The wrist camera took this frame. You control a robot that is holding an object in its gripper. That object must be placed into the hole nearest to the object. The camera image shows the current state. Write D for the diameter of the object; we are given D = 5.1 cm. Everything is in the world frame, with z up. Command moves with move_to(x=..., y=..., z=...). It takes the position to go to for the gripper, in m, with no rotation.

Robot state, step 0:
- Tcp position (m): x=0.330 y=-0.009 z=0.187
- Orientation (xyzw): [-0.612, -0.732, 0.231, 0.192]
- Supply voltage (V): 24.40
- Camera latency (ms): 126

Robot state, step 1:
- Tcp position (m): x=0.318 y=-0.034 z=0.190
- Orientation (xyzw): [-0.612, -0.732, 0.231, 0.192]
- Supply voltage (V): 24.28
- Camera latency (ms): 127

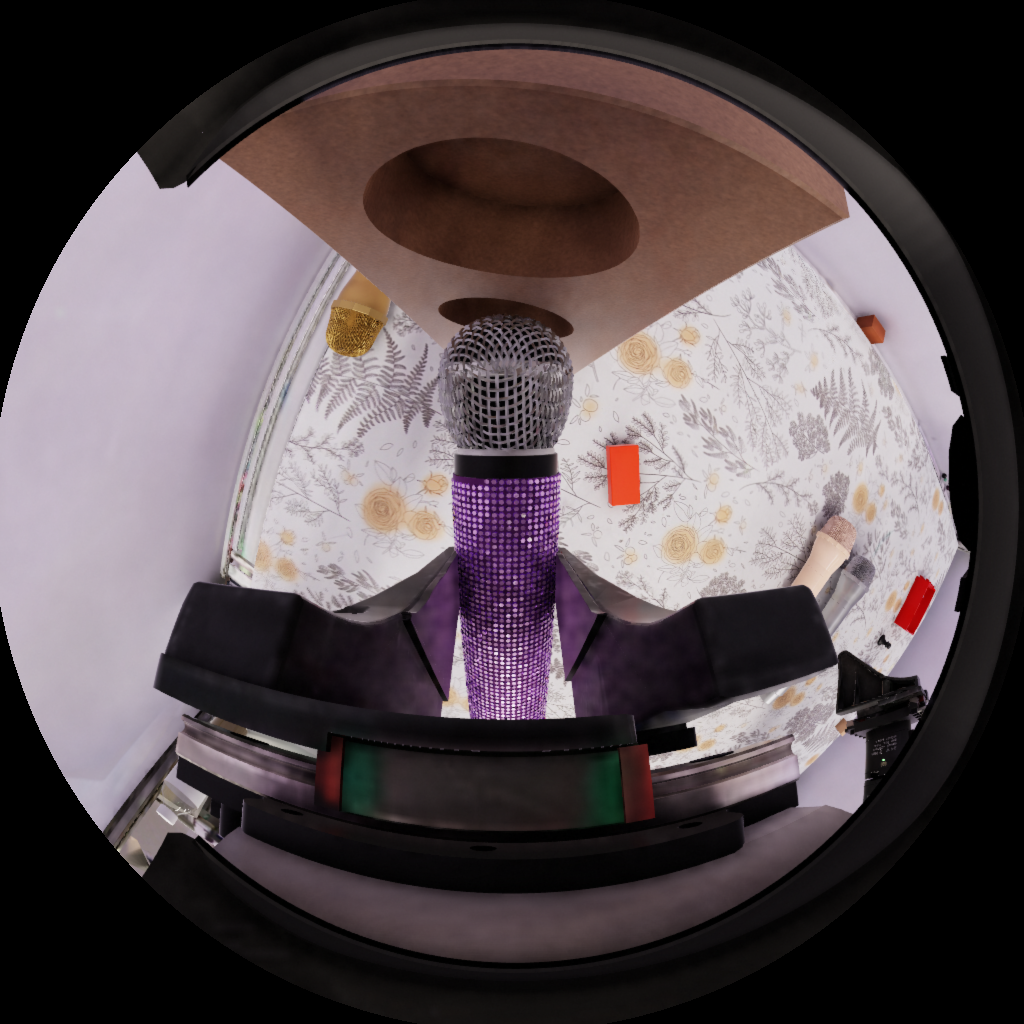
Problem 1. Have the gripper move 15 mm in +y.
move_to(x=0.318, y=-0.019, z=0.190)
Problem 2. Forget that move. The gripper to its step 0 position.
move_to(x=0.330, y=-0.009, z=0.187)
